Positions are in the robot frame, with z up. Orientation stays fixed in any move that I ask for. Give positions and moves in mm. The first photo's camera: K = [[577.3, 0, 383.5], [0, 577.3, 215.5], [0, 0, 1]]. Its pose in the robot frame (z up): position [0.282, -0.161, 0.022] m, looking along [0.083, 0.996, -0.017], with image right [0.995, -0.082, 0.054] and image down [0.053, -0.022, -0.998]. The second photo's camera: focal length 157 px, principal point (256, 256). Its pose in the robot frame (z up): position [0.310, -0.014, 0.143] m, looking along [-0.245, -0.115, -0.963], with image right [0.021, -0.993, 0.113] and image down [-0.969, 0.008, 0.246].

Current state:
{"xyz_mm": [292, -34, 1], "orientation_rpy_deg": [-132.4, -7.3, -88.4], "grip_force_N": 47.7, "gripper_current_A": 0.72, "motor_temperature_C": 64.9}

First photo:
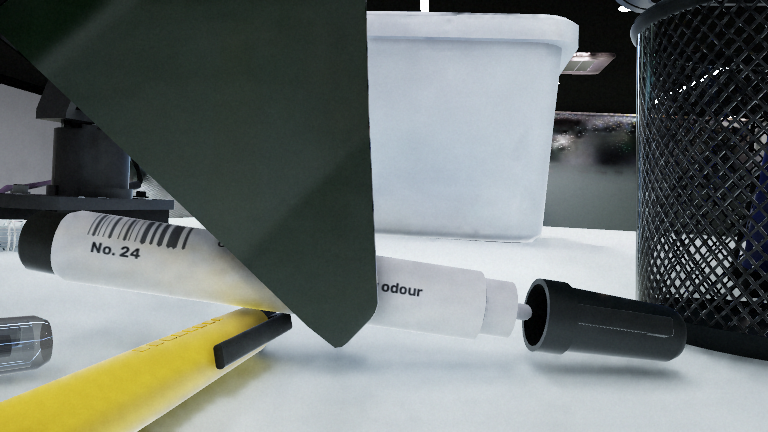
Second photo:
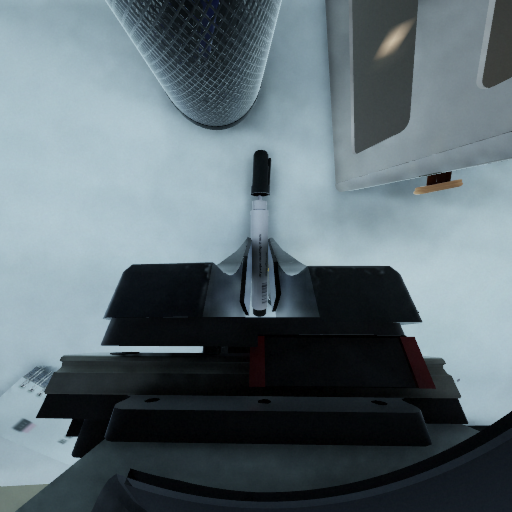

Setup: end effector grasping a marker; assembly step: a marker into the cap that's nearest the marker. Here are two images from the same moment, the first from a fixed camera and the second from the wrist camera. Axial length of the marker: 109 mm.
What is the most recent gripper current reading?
0.72 A
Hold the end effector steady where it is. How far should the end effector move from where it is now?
[0, 0, 0]
